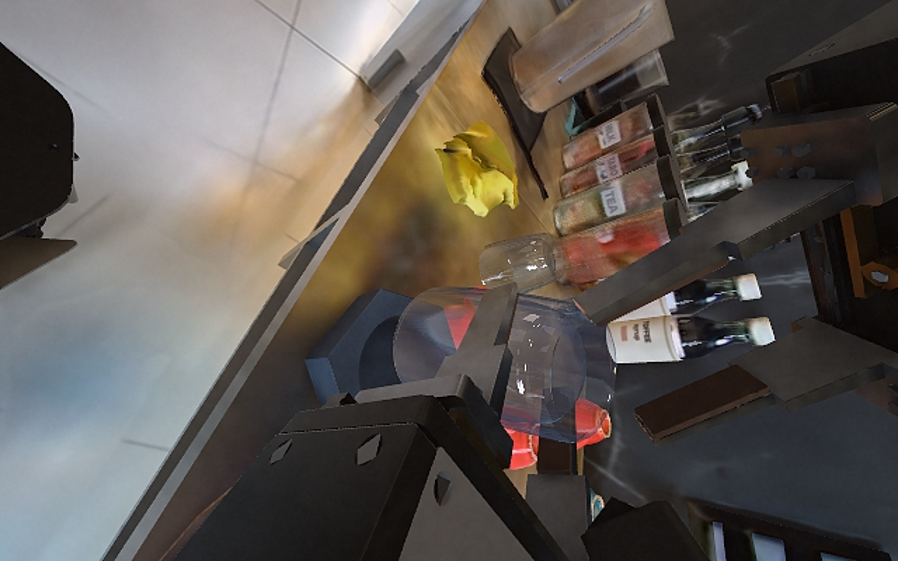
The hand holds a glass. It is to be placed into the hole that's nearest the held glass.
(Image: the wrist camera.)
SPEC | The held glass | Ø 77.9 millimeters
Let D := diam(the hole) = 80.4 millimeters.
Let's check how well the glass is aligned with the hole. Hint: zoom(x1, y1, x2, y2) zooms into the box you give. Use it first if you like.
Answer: zoom(230, 141, 650, 561)
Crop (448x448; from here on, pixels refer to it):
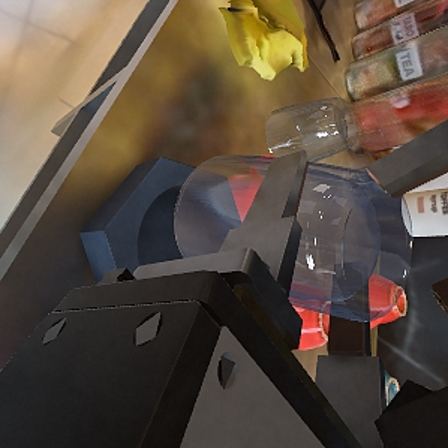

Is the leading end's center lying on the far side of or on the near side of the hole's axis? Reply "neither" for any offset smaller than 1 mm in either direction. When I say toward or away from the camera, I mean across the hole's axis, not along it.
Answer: Far side

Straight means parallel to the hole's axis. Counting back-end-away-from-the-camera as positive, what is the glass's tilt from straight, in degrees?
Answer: -7.9 degrees

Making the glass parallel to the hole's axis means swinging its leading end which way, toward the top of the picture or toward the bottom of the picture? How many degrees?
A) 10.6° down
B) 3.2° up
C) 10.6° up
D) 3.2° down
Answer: A

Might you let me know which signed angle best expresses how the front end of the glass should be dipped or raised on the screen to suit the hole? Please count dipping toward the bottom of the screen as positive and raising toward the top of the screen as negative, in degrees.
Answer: +10.6°

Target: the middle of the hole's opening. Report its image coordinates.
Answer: (189, 241)

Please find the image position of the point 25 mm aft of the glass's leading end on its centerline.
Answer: (252, 220)

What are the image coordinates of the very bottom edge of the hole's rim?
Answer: (192, 303)

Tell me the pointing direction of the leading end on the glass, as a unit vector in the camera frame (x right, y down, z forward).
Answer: [-0.60, 0.04, 0.80]

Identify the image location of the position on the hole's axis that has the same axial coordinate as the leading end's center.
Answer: (224, 240)

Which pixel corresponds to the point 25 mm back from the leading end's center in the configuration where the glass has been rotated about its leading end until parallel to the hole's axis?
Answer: (256, 211)

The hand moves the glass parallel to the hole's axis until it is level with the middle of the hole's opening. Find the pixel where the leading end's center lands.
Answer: (193, 218)
